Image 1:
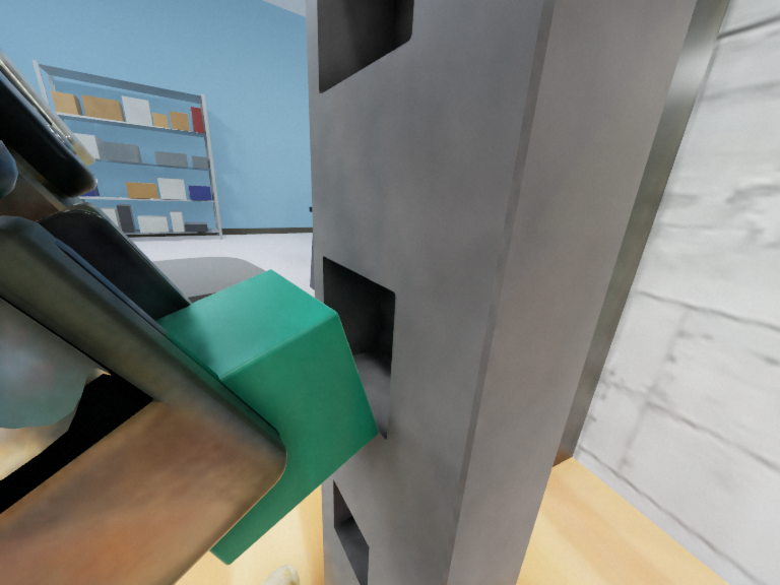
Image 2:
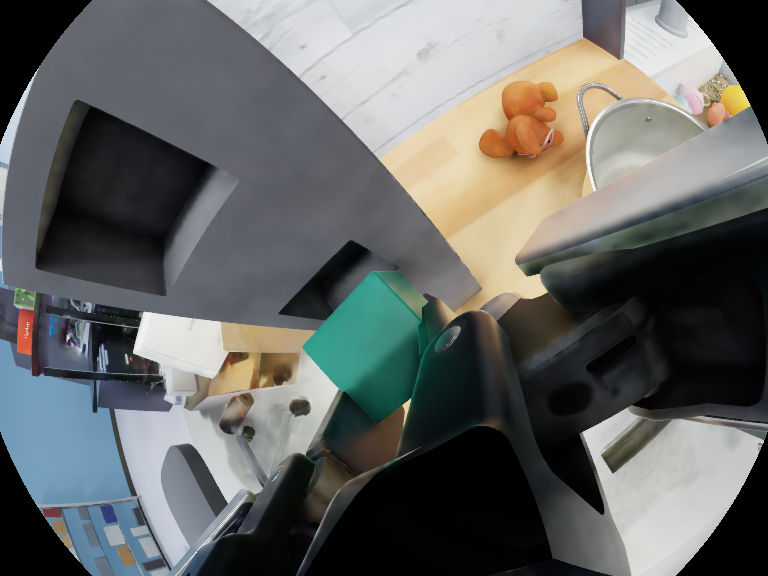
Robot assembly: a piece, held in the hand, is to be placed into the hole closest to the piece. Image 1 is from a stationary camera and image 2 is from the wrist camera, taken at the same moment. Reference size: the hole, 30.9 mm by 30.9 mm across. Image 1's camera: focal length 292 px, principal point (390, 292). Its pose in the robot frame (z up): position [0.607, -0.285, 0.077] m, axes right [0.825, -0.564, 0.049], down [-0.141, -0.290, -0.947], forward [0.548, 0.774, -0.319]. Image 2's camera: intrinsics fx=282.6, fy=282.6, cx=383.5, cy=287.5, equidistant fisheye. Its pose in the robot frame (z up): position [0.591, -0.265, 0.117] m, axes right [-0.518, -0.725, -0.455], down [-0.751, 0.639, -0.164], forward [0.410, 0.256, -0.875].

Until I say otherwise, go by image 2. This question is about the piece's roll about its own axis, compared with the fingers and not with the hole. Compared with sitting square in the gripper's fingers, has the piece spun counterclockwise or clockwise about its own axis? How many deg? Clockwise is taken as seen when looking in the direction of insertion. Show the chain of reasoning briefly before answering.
Across its leading end, its midline runs from (324, 336) to (387, 269)
Square in the fingers, that would run from (324, 336) to (386, 269)
So it's rolled about 1° clockwise
Answer: Clockwise, 1°
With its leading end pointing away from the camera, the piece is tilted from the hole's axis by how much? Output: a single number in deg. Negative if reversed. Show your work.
If it were straight, the piece would be seen about 65° from end-on
It's seen about 80° from end-on
Its back end leans 80 - 65 = 15° farther from the camera, so its leading end points closer to the camera
Answer: -15
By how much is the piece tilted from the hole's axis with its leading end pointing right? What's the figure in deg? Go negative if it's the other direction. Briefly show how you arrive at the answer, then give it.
Leading end at (353, 304)
20 mm back along its center line: (400, 353)
If it were straight, that would be at (388, 361)
The difference has a component of 13.9 px right
At about 3.51 px/mm, that's 13.9 / 3.51 = 4.0 mm
Its back end leans asin(4.0 / 20) = 12° that way, so its leading end points left
Answer: -12
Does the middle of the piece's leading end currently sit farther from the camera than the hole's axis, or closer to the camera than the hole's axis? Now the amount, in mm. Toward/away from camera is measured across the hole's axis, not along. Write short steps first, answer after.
Image 2: leading end at (353, 304), hole at (343, 288)
Image 1: leading end at (323, 345), hole at (351, 338)
Let g be the gap along the axis, d the offset away from image 2's camera, and s the offset to the right in image 2
s ≈ 0.2 mm
In image 2 it looks 5.7 mm out along the axis: 0.88 g + 0.48 d = 5.7
In image 1 it looks 0.1 mm across the axis (down is positive): 0.58 d + 0.82 s = 0.1
Solving: g = 6.5 mm, d = -0.1 mm
Answer: Closer, 0.1 mm
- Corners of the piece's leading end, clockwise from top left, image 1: (271, 267), (338, 311), (380, 433), (314, 364)
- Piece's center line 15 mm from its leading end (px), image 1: (252, 390)
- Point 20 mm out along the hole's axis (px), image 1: (253, 363)
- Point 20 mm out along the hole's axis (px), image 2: (375, 342)
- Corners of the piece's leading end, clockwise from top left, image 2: (372, 269), (397, 270), (341, 327), (300, 347)
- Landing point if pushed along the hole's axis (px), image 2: (343, 288)
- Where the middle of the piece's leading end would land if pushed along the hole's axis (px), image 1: (351, 338)
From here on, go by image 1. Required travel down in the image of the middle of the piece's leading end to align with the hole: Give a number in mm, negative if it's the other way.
-0.1
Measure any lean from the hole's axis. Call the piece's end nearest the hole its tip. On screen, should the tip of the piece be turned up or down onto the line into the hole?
down
